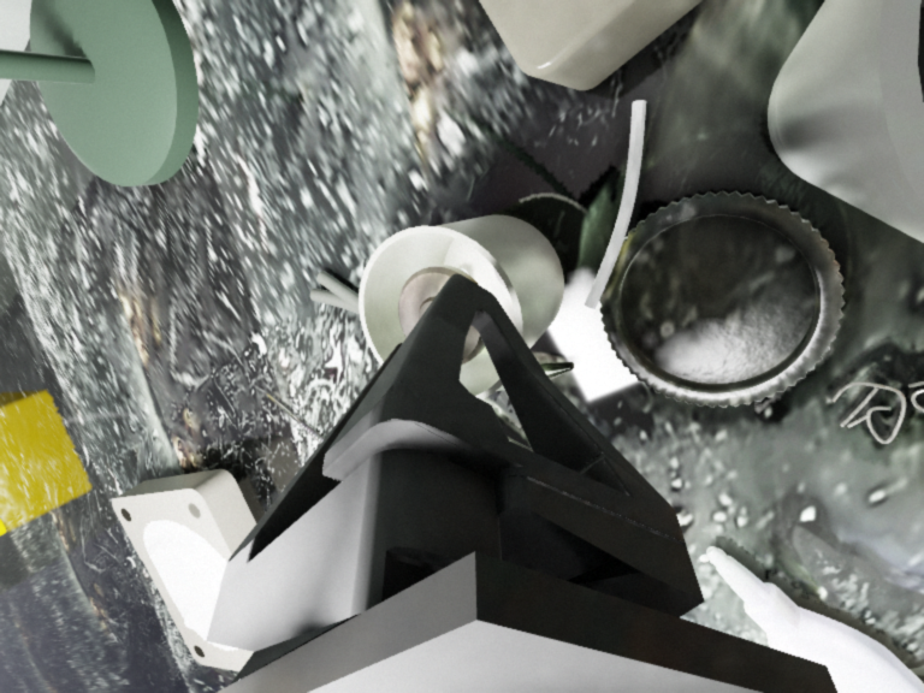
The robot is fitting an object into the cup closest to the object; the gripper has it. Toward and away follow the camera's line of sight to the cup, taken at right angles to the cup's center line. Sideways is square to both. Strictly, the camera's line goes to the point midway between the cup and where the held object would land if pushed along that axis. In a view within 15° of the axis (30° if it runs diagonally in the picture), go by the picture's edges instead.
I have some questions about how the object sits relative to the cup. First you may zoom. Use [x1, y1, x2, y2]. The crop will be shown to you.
[290, 80, 650, 440]
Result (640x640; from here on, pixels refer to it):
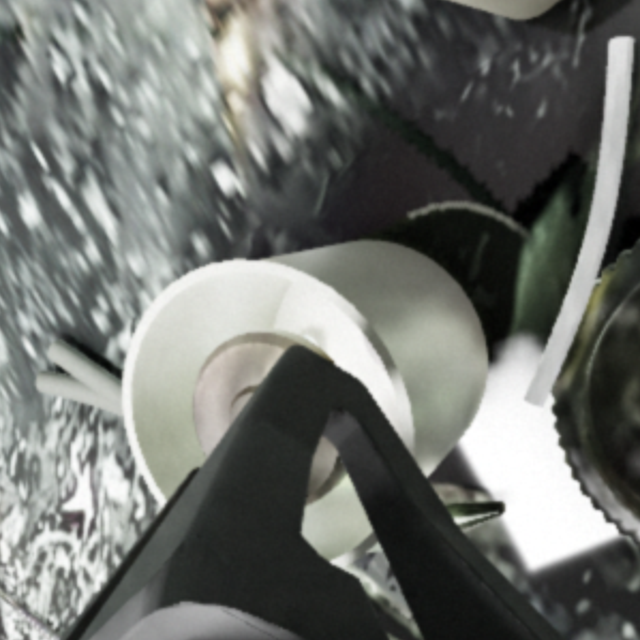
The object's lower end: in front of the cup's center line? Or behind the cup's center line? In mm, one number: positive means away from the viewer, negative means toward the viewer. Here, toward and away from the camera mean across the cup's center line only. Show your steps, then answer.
Leading end at (280, 416), cup at (258, 427)
Gap along the axis ≈ 5.1 mm
Pushed straight in, it lands at (293, 408)
Its miss has a component of 40.1 px toward the viewer
Scale that way ≈ 4.69 px/mm
Offset = 40.1 / 4.69 = 8.6 mm
Answer: -8.6
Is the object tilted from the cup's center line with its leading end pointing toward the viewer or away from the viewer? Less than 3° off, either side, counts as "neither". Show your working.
Leading end at (280, 416)
10 mm back along its center line: (250, 432)
If it were straight, that would be at (251, 433)
The difference has a component of 0.9 px away from the viewer
At about 5.04 px/mm, that's 0.9 / 5.04 = 0.2 mm
Its back end leans asin(0.2 / 10) = 1° that way, so its leading end points toward the viewer
Answer: neither
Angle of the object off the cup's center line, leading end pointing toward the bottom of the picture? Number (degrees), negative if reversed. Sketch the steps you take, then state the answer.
Leading end at (280, 416)
10 mm back along its center line: (250, 432)
If it were straight, that would be at (251, 433)
The difference has a component of 1.7 px toward the top of the picture
At about 6.14 px/mm, that's 1.7 / 6.14 = 0.3 mm
Its back end leans asin(0.3 / 10) = 2° that way, so its leading end points toward the bottom of the picture
Answer: 2
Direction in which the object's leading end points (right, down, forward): [0.47, -0.31, 0.83]
